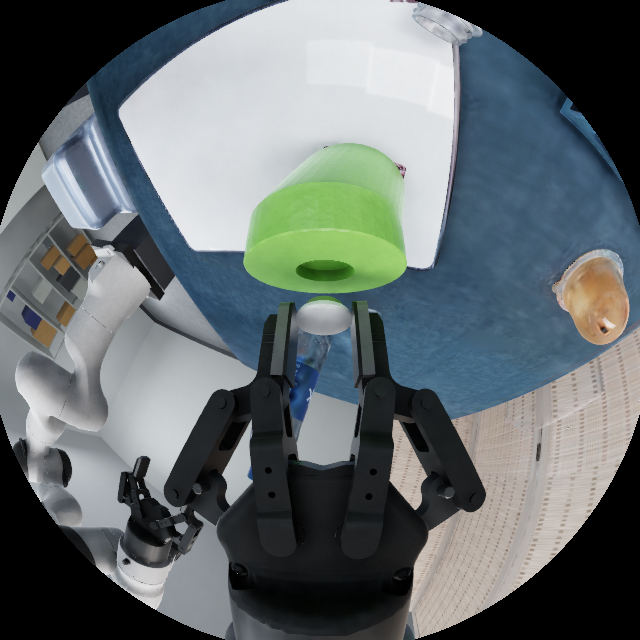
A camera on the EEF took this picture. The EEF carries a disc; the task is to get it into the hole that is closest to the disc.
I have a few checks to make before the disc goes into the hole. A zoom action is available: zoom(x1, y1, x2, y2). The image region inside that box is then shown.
zoom(250, 240, 370, 360)
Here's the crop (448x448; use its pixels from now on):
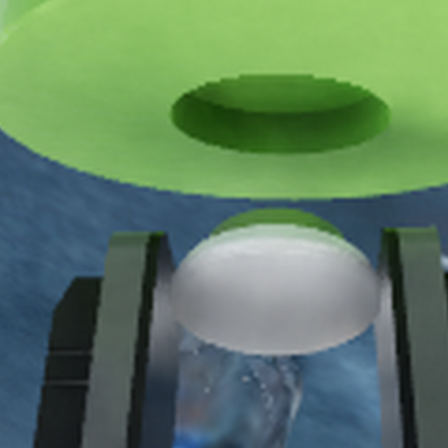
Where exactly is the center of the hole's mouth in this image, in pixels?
[280, 119]
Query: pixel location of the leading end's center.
[276, 250]
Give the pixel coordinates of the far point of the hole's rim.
[280, 154]
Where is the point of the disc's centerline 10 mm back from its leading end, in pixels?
[275, 313]
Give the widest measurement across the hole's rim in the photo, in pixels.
222
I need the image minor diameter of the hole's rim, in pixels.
80
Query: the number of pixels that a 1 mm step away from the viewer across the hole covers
2.5
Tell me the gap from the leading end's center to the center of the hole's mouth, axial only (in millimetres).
19.5
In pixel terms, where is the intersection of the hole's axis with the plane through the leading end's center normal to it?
[278, 251]
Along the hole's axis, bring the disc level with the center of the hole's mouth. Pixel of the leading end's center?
[277, 118]
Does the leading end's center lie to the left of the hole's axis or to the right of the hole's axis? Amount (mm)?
0.4 mm left
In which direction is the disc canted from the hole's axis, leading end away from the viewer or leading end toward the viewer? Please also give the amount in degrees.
22° away
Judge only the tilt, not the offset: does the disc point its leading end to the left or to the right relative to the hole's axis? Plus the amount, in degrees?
0°
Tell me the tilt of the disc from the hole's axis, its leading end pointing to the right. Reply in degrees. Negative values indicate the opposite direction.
0
